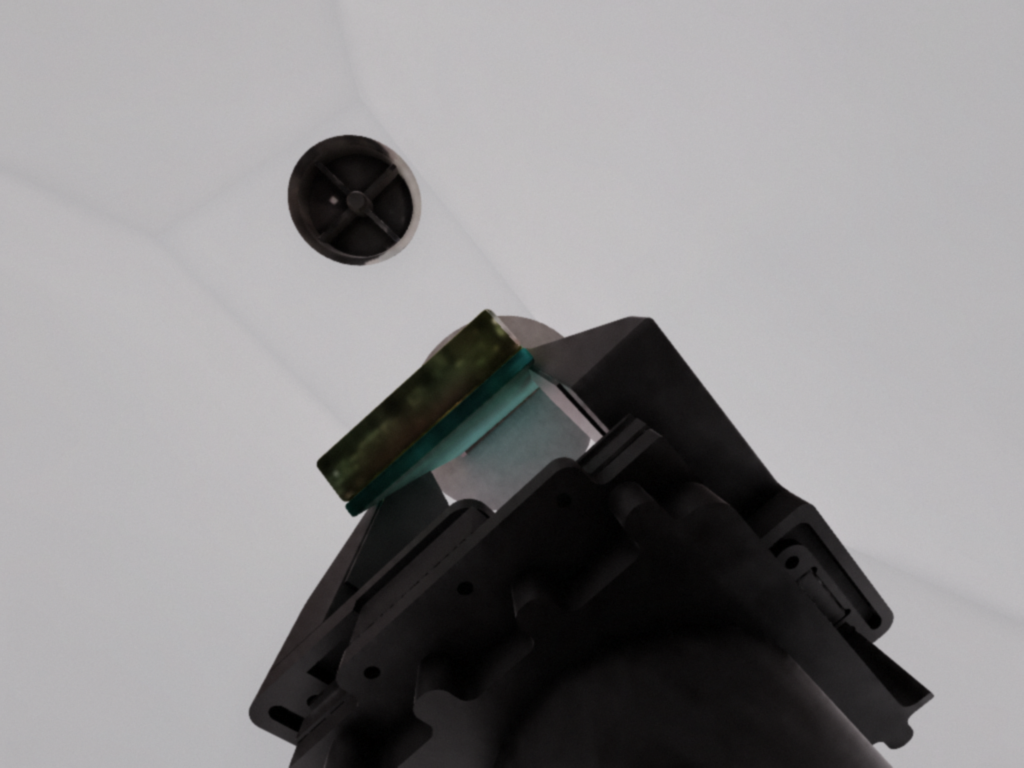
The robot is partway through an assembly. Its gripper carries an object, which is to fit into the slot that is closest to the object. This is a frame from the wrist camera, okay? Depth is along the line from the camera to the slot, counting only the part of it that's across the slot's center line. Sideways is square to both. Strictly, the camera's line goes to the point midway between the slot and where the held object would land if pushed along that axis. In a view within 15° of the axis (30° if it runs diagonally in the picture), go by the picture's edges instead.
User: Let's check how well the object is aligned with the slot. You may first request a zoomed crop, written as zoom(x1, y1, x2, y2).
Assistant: zoom(260, 220, 630, 590)
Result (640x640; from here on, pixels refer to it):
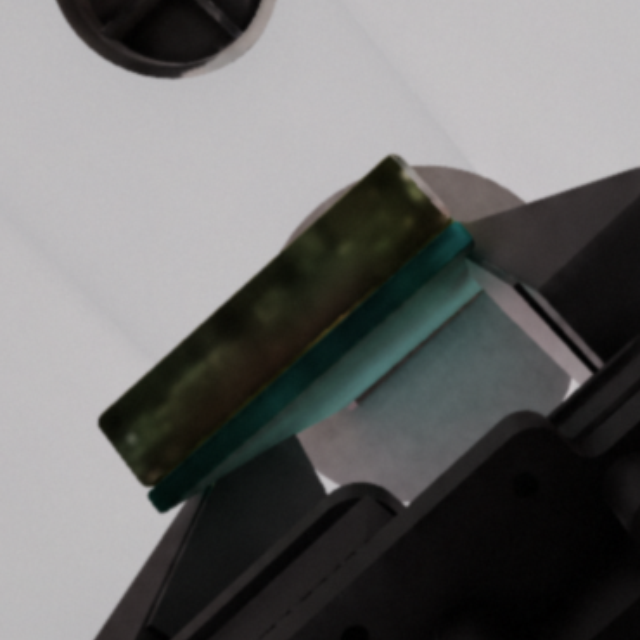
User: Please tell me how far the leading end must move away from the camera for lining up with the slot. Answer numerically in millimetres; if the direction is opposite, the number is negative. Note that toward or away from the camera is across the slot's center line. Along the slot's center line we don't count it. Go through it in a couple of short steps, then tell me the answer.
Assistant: Leading end at (401, 321), slot at (405, 323)
Gap along the axis ≈ 3.5 mm
Pushed straight in, it lands at (404, 323)
Its miss has a component of 0.7 px away from the camera
Scale that way ≈ 2.64 px/mm
Offset = 0.7 / 2.64 = 0.3 mm
So: -0.3
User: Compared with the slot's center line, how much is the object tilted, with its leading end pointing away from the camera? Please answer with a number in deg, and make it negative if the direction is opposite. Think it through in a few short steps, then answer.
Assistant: Leading end at (401, 321)
50 mm back along its center line: (367, 324)
If it were straight, that would be at (343, 292)
The difference has a component of 33.7 px toward the camera
At about 3.41 px/mm, that's 33.7 / 3.41 = 9.9 mm
Its rear end leans asin(9.9 / 50) = 11° that way, so its leading end points away from the camera
So: 11
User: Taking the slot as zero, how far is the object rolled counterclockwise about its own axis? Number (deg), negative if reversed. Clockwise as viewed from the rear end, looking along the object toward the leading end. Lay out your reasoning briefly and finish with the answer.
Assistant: Across its leading end, its midline runs from (383, 300) to (420, 343)
Matched to the slot, that would run from (383, 300) to (420, 342)
So it's rolled about 1° clockwise
So: -1
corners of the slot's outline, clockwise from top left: (317, 365), (459, 236), (498, 278), (350, 411)
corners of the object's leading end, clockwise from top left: (311, 363), (456, 235), (494, 278), (347, 406)
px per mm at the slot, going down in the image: 2.8
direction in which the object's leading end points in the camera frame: [0.13, 0.05, 0.99]
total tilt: 13°
